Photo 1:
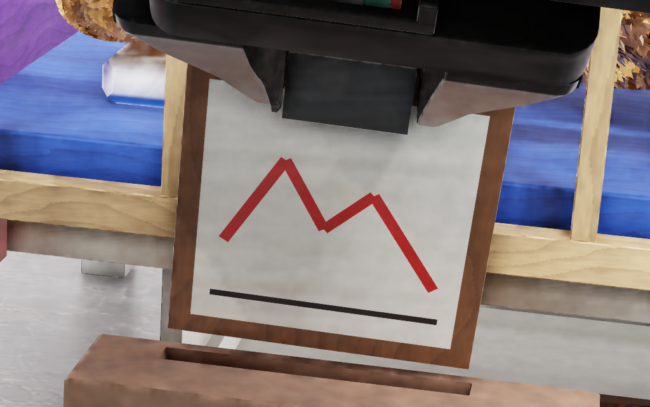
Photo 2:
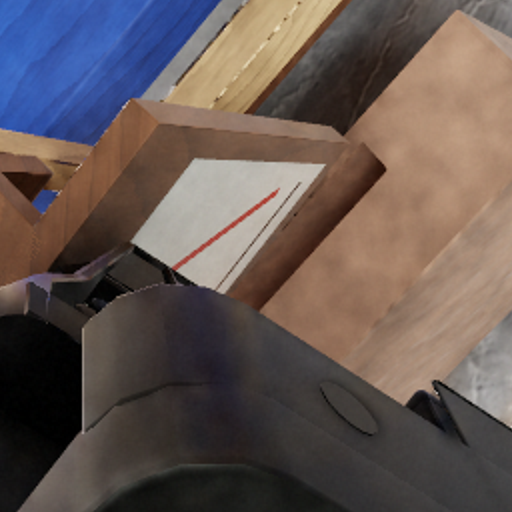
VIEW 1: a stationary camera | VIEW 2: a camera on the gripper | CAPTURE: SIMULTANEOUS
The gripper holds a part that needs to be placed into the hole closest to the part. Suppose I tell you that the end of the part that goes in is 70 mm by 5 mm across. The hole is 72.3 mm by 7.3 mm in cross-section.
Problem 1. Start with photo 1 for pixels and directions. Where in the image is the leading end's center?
(318, 343)

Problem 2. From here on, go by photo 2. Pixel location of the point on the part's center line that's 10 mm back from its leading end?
(204, 285)

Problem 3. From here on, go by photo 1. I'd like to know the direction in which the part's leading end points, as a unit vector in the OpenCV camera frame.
[-0.11, 0.86, 0.50]

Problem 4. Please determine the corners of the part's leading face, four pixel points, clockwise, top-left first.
(172, 317), (467, 357), (467, 369), (168, 329)

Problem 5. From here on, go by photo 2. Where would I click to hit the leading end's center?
(224, 281)

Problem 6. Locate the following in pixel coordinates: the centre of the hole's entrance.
(249, 294)

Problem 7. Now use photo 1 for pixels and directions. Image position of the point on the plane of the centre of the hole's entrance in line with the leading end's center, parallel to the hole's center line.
(317, 366)

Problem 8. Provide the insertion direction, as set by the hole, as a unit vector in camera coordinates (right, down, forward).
[-0.06, 0.95, 0.30]

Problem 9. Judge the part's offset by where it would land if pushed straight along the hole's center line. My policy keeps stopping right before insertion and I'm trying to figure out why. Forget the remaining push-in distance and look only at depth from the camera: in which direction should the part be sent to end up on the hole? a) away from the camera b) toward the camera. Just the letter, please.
b

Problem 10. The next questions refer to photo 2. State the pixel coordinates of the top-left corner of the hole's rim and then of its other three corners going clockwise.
(362, 141), (388, 169), (142, 439), (123, 408)

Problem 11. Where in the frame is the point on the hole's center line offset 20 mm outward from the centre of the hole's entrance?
(189, 292)

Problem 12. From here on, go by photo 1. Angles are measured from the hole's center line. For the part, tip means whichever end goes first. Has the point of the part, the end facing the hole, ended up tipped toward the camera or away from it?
Away from it

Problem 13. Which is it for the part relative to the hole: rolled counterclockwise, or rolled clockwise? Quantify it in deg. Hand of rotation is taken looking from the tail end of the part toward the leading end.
Counterclockwise, 5°

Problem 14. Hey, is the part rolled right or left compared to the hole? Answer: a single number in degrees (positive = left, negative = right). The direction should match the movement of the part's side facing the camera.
-5

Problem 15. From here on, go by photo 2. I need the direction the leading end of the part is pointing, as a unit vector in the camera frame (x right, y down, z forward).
[0.38, 0.15, 0.91]

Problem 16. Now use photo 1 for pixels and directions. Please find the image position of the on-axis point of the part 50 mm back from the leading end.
(342, 153)

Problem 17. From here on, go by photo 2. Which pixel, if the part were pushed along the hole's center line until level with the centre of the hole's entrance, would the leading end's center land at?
(241, 282)

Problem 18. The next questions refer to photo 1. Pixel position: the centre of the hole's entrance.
(314, 370)

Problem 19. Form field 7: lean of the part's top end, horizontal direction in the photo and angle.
Right, 3°

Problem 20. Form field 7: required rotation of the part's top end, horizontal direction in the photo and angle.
Left, 3°

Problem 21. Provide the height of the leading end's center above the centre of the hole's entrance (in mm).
5.7 mm

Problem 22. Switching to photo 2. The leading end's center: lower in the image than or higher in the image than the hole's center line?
Higher

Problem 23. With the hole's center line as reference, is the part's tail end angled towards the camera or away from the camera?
Towards

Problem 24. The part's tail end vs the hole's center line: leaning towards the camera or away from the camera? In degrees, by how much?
Towards, 12°
